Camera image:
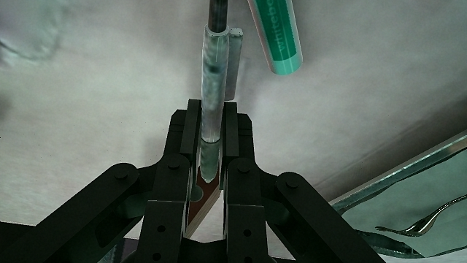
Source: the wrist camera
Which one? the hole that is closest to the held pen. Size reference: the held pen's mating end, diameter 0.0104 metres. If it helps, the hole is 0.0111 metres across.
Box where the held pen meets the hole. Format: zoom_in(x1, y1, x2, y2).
zoom_in(160, 120, 260, 220)
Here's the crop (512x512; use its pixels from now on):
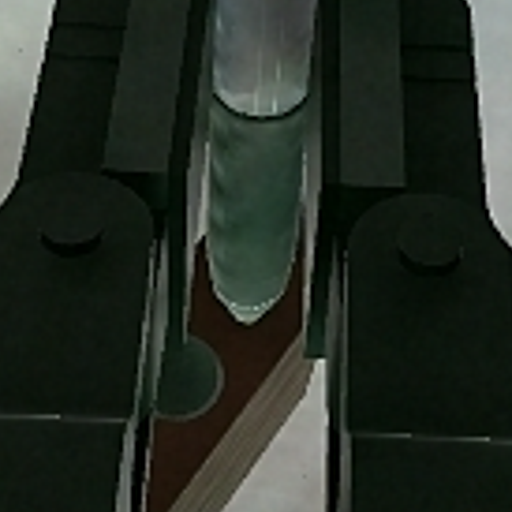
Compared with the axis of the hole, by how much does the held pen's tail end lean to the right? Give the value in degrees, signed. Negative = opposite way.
-5
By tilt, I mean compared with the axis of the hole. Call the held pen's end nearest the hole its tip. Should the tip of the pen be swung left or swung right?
It should be swung left.
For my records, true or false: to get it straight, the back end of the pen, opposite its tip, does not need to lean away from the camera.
False
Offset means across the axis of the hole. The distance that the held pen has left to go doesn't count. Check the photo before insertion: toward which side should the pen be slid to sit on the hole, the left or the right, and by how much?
The left, 7 mm
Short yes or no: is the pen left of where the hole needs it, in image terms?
No
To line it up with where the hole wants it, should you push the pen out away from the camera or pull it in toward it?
Pull in
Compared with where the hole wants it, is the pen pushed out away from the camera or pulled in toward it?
Pushed out
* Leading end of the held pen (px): (247, 312)
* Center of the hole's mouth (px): (175, 376)
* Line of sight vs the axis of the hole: 25°
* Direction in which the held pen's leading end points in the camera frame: [-0.08, 0.56, 0.83]
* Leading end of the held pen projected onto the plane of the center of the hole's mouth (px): (231, 378)
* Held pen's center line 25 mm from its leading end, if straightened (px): (272, 212)
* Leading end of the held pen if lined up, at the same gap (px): (188, 310)
